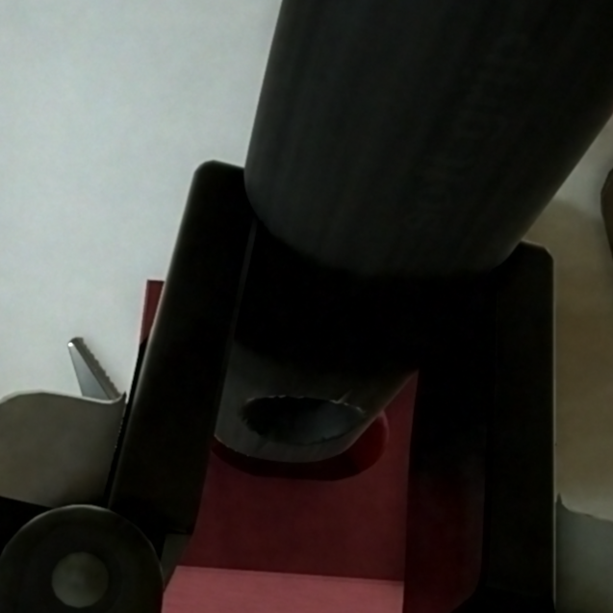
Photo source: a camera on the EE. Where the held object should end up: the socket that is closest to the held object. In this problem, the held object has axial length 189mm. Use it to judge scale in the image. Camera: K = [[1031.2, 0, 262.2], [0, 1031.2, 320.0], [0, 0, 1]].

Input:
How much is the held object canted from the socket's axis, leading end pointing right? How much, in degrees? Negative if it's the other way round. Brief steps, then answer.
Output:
Leading end at [278, 429]
50 mm back along its center line: [385, 191]
If it were straight, that would be at [330, 202]
The difference has a component of 51.3 px right
At about 10.61 px/mm, that's 51.3 / 10.61 = 4.8 mm
Its rear end leans asin(4.8 / 50) = 6° that way, so its leading end points left
=> -6
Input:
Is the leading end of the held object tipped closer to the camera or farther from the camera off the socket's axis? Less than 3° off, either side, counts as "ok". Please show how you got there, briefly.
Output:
Leading end at [278, 429]
50 mm back along its center line: [385, 191]
If it were straight, that would be at [330, 202]
The difference has a component of 25.7 px farther from the camera
At about 8.28 px/mm, that's 25.7 / 8.28 = 3.1 mm
Its rear end leans asin(3.1 / 50) = 4° that way, so its leading end points closer to the camera
=> Closer
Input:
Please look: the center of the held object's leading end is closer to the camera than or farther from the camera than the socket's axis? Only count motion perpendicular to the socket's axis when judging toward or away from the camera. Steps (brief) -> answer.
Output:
Leading end at [278, 429], socket at [295, 424]
Gap along the axis ≈ 0.5 mm
Pushed straight in, it lands at [277, 431]
Its miss has a component of 10.6 px closer to the camera
Scale that way ≈ 6.66 px/mm
Offset = 10.6 / 6.66 = 1.6 mm
=> Closer
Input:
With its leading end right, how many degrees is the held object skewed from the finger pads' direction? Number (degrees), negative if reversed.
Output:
+1
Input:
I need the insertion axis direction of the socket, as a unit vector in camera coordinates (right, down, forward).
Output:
[-0.09, 0.52, 0.85]
